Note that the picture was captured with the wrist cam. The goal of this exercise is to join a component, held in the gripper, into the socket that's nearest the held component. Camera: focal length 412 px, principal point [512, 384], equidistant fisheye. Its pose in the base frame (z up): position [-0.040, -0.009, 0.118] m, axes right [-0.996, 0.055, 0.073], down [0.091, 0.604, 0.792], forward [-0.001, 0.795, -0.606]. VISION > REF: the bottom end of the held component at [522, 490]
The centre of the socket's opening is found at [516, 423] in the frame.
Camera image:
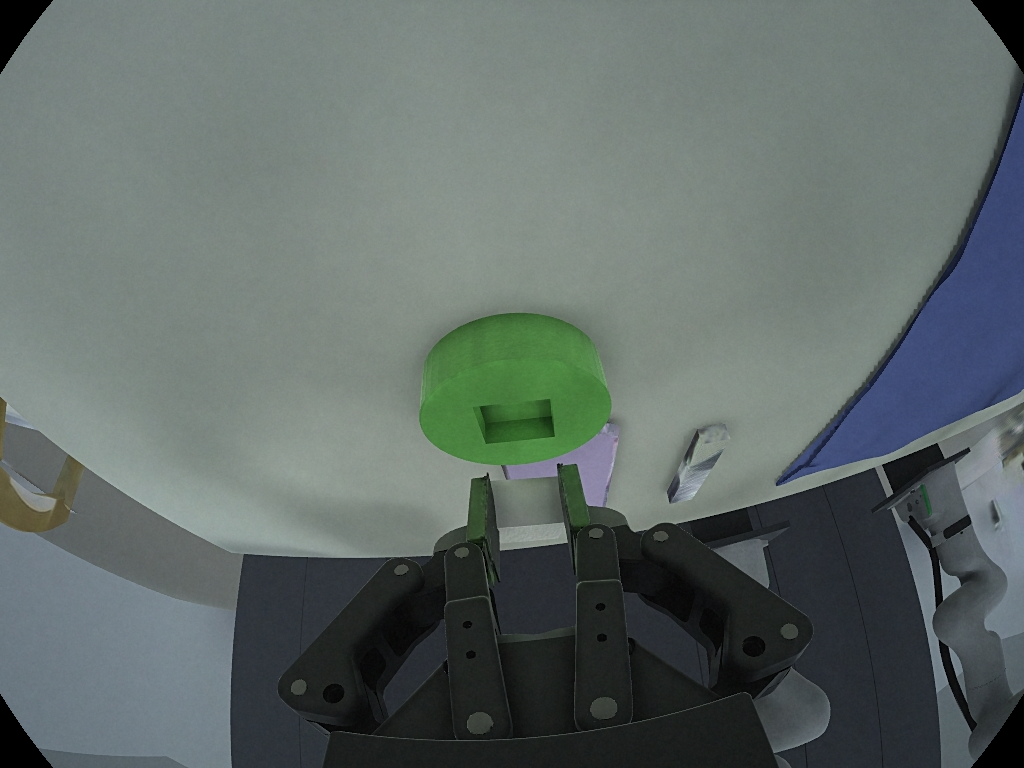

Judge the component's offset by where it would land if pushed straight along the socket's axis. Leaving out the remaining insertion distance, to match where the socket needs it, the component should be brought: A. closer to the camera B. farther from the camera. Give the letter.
A

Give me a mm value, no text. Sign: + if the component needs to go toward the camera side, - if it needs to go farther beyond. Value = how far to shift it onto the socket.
9.3

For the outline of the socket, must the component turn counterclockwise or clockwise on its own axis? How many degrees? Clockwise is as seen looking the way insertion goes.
Counterclockwise, 7.9°

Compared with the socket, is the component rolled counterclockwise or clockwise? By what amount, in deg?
Clockwise, 7.9°

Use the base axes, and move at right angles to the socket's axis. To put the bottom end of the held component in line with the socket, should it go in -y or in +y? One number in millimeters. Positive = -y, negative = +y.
9.3

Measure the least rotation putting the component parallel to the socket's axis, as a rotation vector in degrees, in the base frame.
[3, 1, 0]

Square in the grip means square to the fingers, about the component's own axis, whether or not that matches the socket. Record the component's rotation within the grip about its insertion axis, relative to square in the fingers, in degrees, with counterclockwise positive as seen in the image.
-9.6°

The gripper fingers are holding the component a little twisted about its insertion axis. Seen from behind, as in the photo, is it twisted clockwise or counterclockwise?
Clockwise

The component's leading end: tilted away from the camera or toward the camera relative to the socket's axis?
Toward

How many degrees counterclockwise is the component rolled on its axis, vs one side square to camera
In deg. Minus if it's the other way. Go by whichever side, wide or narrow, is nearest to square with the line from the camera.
-7.2

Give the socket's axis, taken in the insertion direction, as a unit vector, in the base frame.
[0.00, 0.00, -1.00]
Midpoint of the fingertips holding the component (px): [526, 491]
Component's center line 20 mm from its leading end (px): [527, 533]
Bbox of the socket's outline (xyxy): [472, 398, 554, 444]
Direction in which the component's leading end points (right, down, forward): [-0.10, -0.82, 0.57]
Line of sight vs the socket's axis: 58.1°
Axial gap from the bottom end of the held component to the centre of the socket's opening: 29.5 mm
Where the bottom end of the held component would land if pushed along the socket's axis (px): [517, 433]
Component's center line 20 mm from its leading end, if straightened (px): [526, 532]
